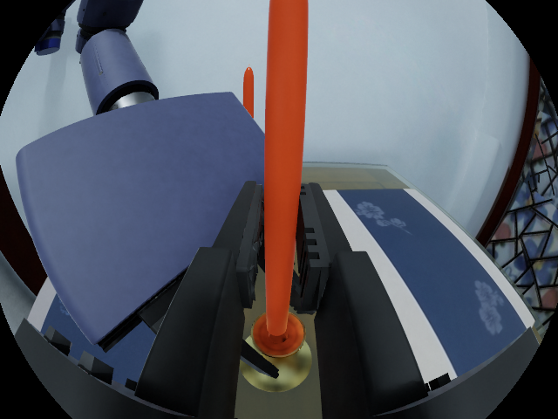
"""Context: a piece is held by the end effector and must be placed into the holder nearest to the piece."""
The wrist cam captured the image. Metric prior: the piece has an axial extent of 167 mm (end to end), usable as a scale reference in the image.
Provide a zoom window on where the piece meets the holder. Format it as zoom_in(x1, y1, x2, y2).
zoom_in(230, 290, 340, 400)
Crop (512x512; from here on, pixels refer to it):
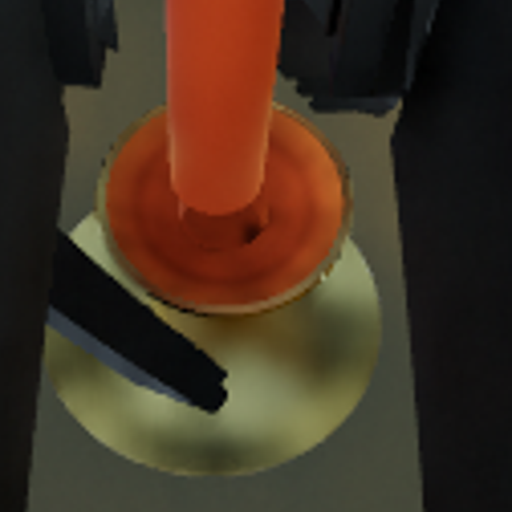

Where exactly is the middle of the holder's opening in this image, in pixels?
(224, 197)

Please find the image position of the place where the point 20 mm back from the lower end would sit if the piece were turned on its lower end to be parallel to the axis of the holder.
(222, 110)

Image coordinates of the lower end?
(216, 178)

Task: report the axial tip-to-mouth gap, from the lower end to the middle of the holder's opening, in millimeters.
8.4

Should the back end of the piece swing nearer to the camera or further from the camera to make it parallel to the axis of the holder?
Nearer

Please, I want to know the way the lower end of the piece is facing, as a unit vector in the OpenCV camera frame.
[-0.03, 0.87, 0.50]

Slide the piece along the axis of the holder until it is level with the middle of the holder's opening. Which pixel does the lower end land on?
(214, 201)

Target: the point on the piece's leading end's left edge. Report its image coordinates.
(171, 174)

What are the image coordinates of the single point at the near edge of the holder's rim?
(214, 301)

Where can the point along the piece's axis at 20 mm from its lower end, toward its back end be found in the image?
(220, 100)

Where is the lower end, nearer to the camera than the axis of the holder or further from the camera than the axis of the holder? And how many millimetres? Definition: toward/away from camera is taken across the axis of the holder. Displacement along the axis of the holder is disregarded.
0.8 mm nearer
